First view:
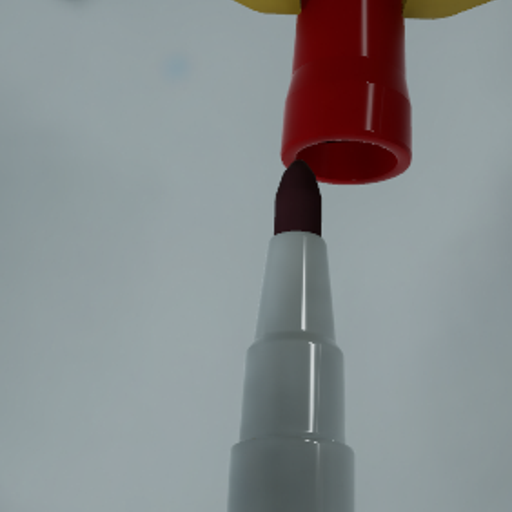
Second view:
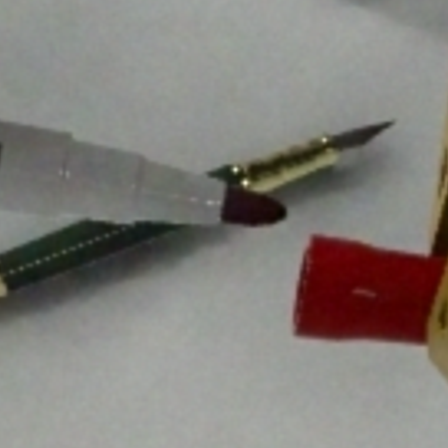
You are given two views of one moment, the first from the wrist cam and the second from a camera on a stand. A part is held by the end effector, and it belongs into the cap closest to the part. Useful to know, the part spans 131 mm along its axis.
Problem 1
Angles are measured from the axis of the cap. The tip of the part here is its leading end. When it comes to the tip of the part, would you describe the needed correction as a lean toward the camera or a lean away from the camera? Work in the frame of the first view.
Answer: Toward

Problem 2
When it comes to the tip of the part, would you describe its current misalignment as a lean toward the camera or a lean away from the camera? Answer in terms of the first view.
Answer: Away

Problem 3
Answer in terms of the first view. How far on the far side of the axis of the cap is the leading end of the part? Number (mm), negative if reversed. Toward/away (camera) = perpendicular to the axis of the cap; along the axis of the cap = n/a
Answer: -8

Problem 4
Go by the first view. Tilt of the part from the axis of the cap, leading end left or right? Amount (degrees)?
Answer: Left, 1°

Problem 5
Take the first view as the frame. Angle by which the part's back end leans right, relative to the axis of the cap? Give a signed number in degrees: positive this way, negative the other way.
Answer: 1
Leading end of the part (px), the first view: [299, 161]
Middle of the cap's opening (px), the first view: [345, 162]
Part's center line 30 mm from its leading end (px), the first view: [292, 460]
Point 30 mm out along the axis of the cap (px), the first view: [335, 443]
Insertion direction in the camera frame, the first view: [0.04, -0.98, 0.19]
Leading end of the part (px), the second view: [286, 214]
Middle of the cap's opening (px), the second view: [300, 285]
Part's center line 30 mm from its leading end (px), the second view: [60, 176]
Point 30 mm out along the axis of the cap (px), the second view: [82, 257]
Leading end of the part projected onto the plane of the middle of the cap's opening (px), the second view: [314, 217]
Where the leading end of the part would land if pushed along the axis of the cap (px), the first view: [300, 128]
